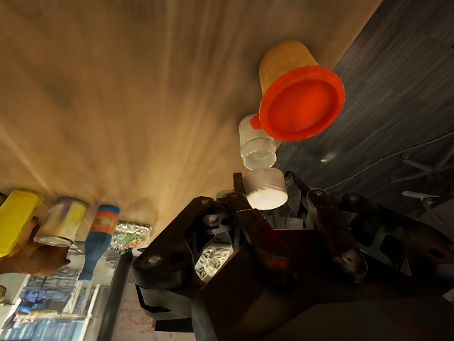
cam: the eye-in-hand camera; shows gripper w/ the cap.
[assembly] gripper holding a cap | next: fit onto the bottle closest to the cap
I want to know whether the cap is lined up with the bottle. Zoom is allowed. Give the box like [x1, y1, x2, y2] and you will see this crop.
[200, 120, 300, 220]
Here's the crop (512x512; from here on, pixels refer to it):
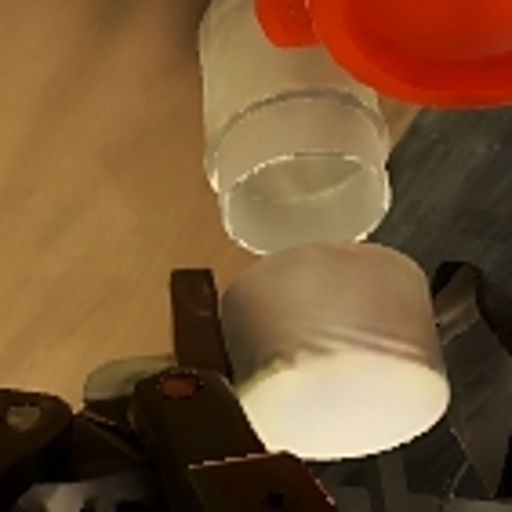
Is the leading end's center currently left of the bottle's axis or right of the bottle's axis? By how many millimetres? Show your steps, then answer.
Leading end at [322, 303], bottle at [305, 209]
Gap along the axis ≈ 22.1 mm
Pushed straight on, it lands at [306, 197]
Its miss has a component of 2.4 px right
Scale that way ≈ 5.84 px/mm
Offset = 2.4 / 5.84 = 0.4 mm
=> right, 0.4 mm
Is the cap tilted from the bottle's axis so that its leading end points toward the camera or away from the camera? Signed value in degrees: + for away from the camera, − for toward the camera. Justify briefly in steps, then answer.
If it were straight, the cap would be seen about 57° from end-on
It's seen about 57° from end-on
Its back end leans 57 - 57 = 0°
=> 0
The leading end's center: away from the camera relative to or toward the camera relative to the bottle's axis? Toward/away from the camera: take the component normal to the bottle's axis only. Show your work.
Leading end at [322, 303], bottle at [305, 209]
Gap along the axis ≈ 22.1 mm
Pushed straight on, it lands at [306, 197]
Its miss has a component of 11.8 px toward the camera
Scale that way ≈ 3.63 px/mm
Offset = 11.8 / 3.63 = 3.3 mm
=> toward
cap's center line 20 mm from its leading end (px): [340, 415]
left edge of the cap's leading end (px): [219, 318]
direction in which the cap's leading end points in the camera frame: [-0.02, -0.80, 0.60]
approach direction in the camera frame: [-0.02, -0.80, 0.60]
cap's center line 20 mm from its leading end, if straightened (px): [340, 415]
